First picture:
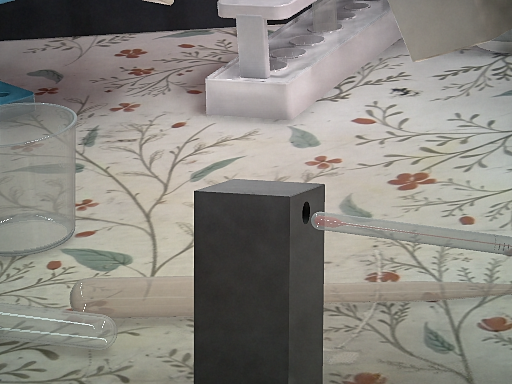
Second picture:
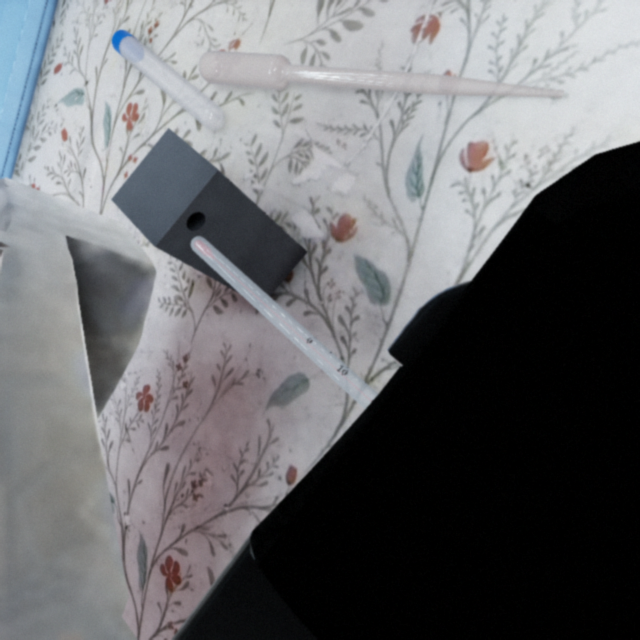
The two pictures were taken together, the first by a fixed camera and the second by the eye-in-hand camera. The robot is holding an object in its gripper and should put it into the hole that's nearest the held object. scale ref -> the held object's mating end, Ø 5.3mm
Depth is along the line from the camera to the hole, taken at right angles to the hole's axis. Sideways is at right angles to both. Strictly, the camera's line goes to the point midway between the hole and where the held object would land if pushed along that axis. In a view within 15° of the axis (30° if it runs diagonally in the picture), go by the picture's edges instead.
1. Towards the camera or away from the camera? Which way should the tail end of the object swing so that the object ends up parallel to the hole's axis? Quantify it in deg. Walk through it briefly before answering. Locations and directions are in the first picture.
If it were straight, the object would be seen about 71° from end-on
It's seen about 73° from end-on
Its tail end leans 73 - 71 = 2° away from the camera, so its leading end points towards the camera
Answer: towards, 2 degrees
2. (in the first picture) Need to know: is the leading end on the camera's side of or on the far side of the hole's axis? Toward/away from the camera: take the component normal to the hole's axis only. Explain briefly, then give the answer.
The first picture: leading end at (311, 219), hole at (306, 212)
The second picture: leading end at (194, 240), hole at (196, 221)
Let g be the gap along the axis, d the offset away from the first picture's camera, and s the offset downward in the first picture
s ≈ 1.9 mm
In the first picture it looks 1.7 mm out along the axis: 0.94 g + 0.33 d = 1.7
In the second picture it looks 4.7 mm across the axis (down is positive): -1.0 d + 0.04 s = 4.7
Solving: g = 3.4 mm, d = -4.6 mm
Answer: camera's side
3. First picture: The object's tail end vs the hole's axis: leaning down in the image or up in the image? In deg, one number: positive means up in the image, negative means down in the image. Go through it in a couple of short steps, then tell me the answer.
Leading end at (311, 219)
50 mm back along its center line: (479, 242)
If it were straight, that would be at (479, 230)
The difference has a component of 11.9 px down in the image
At about 3.56 px/mm, that's 11.9 / 3.56 = 3.3 mm
Its tail end leans asin(3.3 / 50) = 4° that way, so its leading end points up in the image
Answer: -4
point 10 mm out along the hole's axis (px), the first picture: (338, 214)
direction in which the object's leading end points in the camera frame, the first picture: [-0.94, -0.12, 0.32]
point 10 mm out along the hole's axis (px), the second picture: (213, 238)
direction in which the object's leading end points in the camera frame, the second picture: [-0.70, -0.60, 0.39]
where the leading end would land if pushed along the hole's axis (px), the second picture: (188, 234)
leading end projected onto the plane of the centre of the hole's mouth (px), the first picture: (300, 218)
